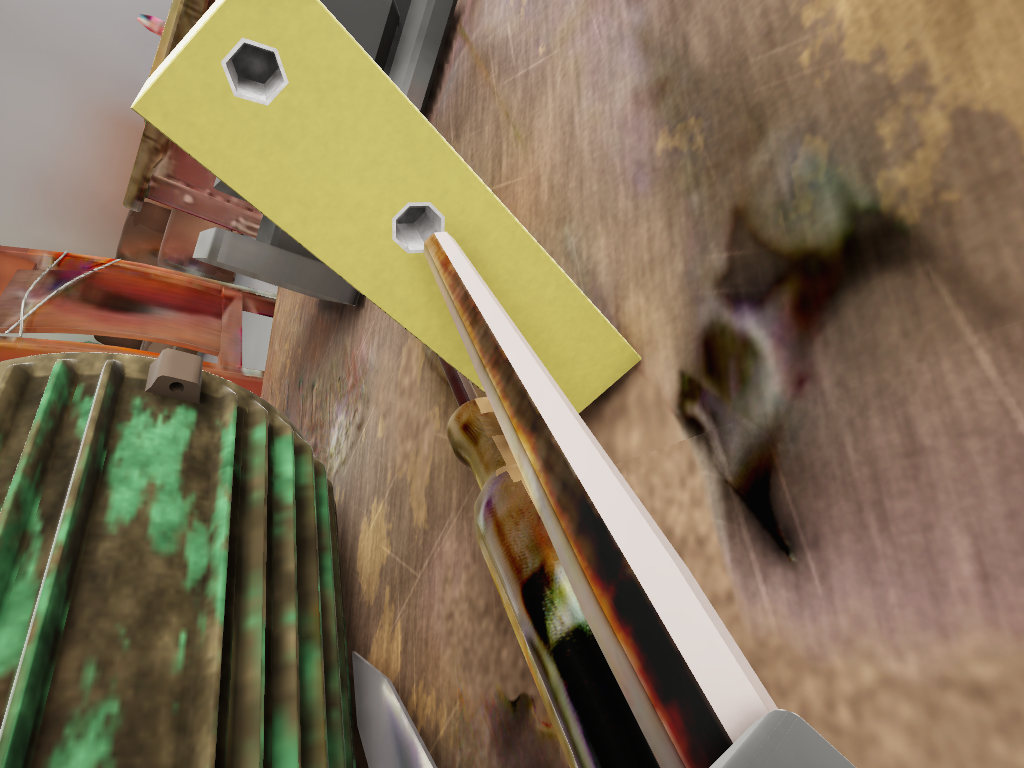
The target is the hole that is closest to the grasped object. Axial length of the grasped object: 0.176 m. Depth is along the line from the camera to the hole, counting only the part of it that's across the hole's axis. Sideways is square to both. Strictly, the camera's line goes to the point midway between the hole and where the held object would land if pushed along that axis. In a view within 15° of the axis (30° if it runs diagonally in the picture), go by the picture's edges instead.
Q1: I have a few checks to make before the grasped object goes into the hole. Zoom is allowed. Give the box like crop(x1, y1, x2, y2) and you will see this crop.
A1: crop(310, 100, 540, 330)
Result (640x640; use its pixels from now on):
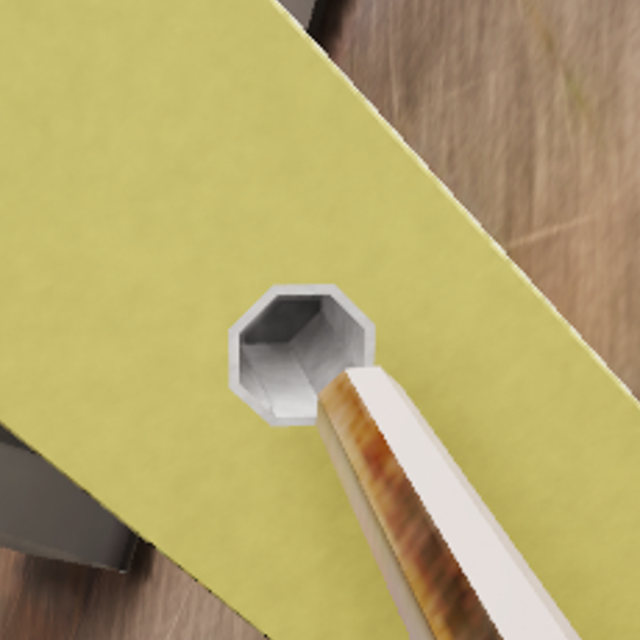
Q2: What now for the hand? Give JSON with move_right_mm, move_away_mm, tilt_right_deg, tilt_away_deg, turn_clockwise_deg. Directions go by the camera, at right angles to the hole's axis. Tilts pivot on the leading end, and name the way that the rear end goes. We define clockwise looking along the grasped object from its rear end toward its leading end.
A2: {"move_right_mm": -1.7, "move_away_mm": 2.9, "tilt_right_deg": 0, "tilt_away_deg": -13, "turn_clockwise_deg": 0}
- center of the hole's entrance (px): x=302, y=356
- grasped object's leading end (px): x=358, y=405
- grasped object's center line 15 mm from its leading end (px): x=439, y=548
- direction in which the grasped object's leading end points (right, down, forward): [-0.39, -0.69, 0.61]
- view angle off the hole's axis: 24°
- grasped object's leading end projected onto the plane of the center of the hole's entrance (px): x=303, y=311
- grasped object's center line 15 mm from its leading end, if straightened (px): x=417, y=506
